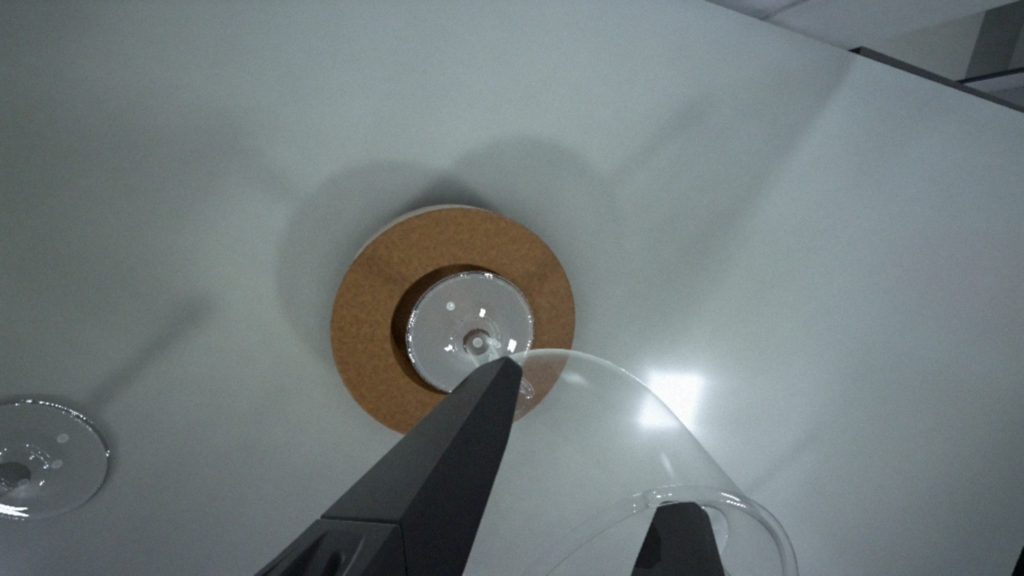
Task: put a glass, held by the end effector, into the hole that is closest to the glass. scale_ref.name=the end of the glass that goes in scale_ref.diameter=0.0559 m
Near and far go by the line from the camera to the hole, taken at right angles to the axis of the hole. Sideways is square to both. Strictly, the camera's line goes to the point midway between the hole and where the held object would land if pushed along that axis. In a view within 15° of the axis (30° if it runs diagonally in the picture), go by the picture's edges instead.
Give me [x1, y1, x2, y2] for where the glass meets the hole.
[240, 86, 730, 576]
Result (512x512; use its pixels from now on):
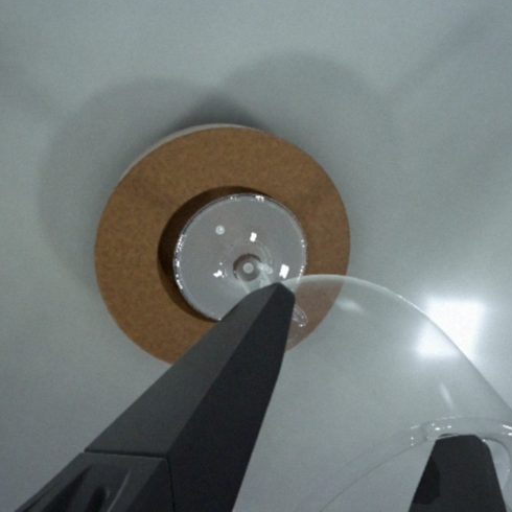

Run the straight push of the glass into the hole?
No. Shift the glass 4 mm left and 3 mm closer to the camera. Then guide it straight in.

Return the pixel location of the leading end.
(242, 258)

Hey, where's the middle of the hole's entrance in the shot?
(231, 257)

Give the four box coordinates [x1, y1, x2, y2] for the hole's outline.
[156, 185, 300, 323]

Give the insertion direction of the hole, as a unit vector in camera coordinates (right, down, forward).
[-0.25, -0.22, 0.94]

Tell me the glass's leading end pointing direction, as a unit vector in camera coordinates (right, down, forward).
[-0.26, -0.22, 0.94]

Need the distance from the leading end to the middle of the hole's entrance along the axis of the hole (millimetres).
1 mm

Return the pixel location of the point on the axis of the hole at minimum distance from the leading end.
(231, 257)

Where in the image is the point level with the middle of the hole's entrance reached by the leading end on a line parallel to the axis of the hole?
(242, 258)
